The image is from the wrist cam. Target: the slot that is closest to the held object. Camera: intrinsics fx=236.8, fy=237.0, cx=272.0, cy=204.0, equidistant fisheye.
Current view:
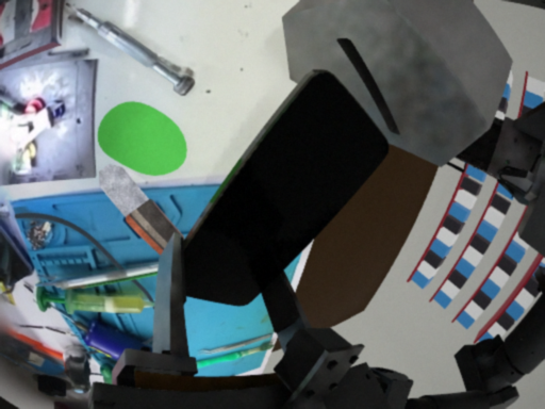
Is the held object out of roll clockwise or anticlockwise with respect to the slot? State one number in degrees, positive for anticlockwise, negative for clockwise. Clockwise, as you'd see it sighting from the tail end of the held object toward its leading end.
5
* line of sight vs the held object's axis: 75°
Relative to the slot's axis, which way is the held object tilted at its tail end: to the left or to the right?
left
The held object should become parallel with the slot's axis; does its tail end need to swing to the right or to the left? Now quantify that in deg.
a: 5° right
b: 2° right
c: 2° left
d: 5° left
b
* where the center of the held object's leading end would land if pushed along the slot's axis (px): (375, 92)
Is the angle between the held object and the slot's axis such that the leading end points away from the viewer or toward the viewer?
toward
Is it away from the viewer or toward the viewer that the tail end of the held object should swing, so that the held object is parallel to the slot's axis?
toward
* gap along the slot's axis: 13.7 mm
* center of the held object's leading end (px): (362, 109)
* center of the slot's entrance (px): (375, 92)
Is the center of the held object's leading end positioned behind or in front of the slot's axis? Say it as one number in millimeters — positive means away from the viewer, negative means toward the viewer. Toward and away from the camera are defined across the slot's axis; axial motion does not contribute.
0.0
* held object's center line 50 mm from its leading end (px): (306, 177)
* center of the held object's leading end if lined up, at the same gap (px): (362, 109)
